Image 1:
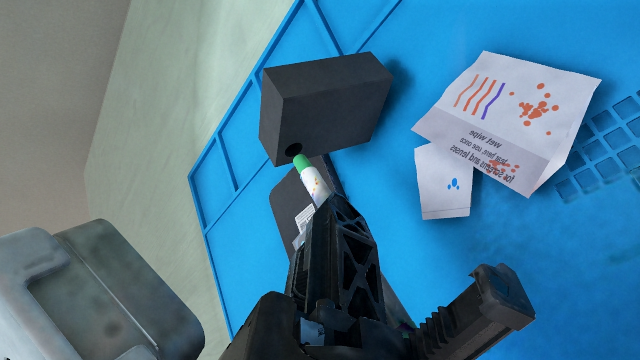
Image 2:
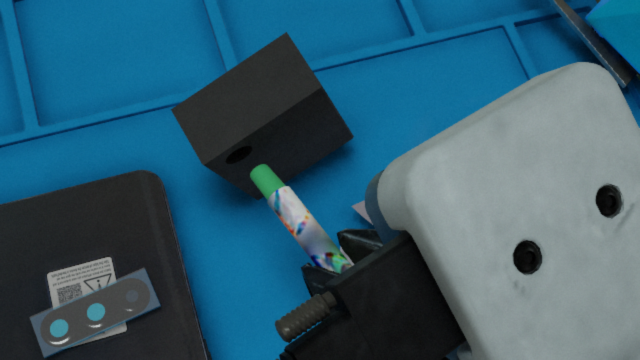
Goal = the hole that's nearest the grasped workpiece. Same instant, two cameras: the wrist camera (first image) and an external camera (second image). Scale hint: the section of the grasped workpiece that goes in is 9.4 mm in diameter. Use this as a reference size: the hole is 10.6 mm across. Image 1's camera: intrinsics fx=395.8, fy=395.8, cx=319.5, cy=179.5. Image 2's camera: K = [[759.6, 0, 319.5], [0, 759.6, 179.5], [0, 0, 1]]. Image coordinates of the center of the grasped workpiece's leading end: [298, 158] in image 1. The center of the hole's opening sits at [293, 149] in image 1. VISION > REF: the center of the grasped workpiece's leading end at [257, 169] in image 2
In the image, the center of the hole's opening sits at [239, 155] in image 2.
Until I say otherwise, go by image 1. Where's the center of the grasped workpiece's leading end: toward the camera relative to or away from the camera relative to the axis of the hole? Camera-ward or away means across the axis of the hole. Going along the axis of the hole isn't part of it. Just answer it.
toward
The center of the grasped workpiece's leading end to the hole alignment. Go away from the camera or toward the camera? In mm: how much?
away, 4 mm
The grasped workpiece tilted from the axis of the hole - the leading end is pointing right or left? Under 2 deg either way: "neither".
neither
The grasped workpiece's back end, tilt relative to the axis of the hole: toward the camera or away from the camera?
toward
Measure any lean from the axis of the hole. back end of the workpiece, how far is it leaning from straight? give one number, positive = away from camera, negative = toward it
-8°
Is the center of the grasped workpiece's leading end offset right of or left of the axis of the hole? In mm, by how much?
0 mm
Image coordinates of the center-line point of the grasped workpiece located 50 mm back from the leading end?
[342, 230]
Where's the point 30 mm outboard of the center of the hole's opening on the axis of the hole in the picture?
[319, 191]
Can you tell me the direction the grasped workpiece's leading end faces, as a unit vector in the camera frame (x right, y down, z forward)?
[-0.42, -0.67, 0.61]
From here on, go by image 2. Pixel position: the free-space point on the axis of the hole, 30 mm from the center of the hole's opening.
[281, 226]
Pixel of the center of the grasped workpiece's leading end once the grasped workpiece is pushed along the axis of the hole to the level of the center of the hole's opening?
[245, 148]
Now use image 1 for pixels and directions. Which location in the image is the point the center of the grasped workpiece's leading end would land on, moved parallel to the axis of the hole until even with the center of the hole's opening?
[291, 146]
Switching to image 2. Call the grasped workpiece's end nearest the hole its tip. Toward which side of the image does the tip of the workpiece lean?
Left
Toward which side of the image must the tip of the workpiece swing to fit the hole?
Right
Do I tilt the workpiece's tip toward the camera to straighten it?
Yes.
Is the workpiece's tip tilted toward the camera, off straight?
No.
